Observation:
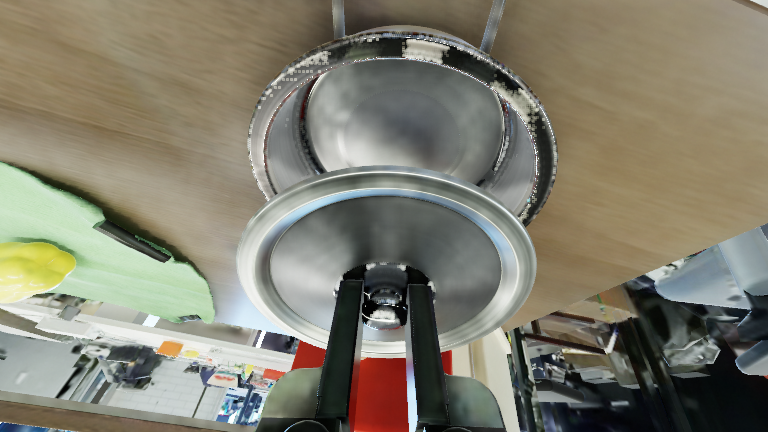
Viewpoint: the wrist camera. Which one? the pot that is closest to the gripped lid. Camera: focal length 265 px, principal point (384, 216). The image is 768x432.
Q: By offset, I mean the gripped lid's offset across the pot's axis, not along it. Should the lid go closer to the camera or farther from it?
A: Closer

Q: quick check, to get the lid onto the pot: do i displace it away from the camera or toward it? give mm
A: toward the camera, 21.3 mm

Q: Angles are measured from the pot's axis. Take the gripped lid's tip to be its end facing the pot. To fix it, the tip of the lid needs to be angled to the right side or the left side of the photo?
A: It needs to be angled to the right side.

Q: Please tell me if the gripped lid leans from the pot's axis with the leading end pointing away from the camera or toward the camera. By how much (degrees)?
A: away, 12 deg

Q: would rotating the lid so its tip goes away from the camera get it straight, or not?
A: no
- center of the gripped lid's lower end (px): (385, 286)
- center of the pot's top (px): (393, 198)
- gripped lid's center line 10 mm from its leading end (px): (384, 312)
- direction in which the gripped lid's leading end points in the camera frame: [0.02, -0.63, 0.78]

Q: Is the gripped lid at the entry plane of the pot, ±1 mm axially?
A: no
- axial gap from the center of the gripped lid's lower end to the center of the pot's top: 23.2 mm
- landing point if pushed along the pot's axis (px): (391, 233)
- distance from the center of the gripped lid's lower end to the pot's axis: 21.3 mm
